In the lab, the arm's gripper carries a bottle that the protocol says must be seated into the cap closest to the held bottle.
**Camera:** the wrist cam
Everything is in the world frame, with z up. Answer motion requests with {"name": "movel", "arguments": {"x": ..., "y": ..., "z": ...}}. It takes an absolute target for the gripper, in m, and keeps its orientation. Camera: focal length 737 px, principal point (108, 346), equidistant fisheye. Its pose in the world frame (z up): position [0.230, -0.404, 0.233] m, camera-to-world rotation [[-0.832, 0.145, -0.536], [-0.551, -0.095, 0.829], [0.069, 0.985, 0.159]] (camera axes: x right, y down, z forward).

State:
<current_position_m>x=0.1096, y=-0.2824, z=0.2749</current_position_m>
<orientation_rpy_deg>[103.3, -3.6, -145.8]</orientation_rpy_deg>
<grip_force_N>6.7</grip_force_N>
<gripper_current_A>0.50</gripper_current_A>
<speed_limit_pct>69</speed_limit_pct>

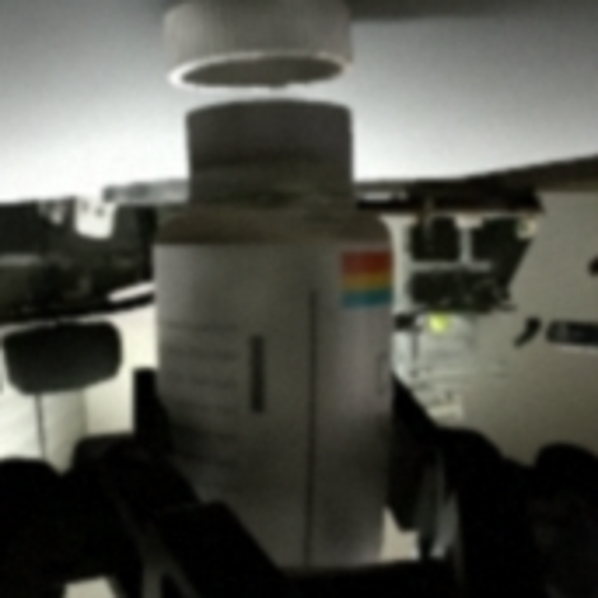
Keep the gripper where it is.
{"name": "movel", "arguments": {"x": 0.1096, "y": -0.2824, "z": 0.2749}}
